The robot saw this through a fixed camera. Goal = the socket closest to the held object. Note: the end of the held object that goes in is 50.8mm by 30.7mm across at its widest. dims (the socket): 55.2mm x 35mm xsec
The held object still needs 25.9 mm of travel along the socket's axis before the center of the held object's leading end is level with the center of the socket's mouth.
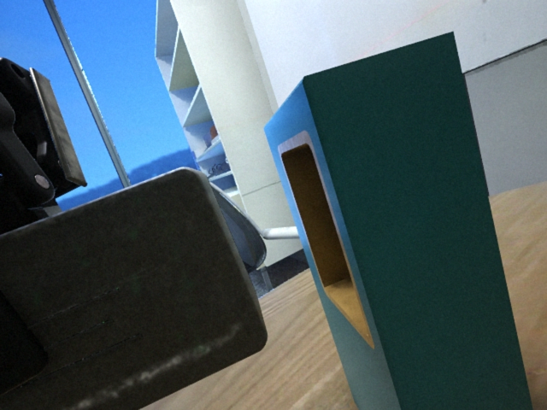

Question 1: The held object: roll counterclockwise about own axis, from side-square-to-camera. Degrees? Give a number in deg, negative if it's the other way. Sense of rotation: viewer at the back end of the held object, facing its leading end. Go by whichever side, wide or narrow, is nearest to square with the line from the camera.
-13
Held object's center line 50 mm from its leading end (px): (62, 318)
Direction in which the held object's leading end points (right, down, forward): [0.92, -0.38, 0.13]
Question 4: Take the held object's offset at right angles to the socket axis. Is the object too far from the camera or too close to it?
Too close to the camera, by 3.1 mm.
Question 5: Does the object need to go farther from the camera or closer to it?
Farther from the camera, by 3.1 mm.
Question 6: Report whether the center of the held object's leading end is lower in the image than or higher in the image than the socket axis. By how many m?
Higher, 0.0056 m
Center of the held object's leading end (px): (234, 245)
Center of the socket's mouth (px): (318, 233)
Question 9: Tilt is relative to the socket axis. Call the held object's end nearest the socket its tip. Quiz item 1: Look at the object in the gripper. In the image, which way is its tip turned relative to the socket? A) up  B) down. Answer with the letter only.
A
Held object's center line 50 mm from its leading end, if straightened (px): (59, 311)
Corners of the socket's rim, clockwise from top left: (279, 153), (309, 141), (370, 340), (323, 288)
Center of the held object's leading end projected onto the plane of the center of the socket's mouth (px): (313, 215)
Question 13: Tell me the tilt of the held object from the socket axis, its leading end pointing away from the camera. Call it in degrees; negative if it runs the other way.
-1
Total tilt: 2°
